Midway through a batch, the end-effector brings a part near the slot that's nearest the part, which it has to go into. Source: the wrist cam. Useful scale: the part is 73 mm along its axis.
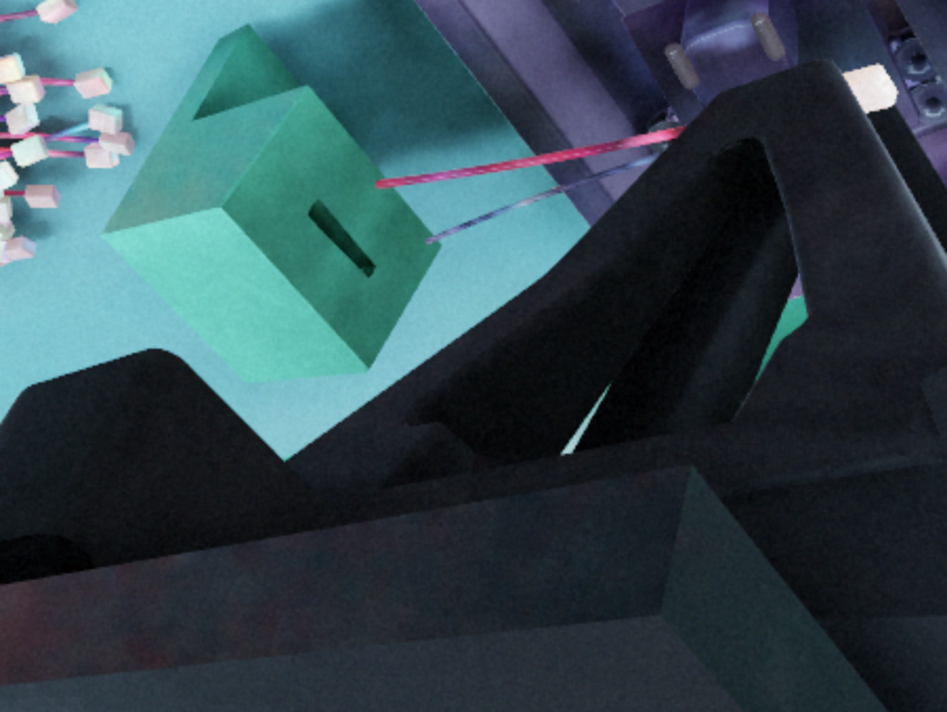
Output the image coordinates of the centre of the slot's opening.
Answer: [342, 240]

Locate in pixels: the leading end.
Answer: [401, 213]

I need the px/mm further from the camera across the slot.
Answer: 5.1

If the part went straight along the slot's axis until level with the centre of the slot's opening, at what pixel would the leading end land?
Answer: [328, 227]

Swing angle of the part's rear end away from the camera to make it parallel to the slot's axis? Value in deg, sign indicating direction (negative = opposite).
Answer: -3

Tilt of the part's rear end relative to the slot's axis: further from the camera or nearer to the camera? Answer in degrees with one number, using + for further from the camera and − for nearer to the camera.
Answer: +3

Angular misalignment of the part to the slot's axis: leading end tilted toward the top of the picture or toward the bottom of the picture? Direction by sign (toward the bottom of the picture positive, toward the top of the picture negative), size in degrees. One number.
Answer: +2

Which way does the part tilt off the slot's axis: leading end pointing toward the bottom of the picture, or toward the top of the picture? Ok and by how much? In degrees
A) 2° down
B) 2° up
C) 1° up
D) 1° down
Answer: A

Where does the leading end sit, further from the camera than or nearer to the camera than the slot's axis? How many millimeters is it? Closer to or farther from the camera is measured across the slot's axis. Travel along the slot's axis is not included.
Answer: 2 mm nearer

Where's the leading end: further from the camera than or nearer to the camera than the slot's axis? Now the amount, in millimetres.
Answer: 2 mm nearer
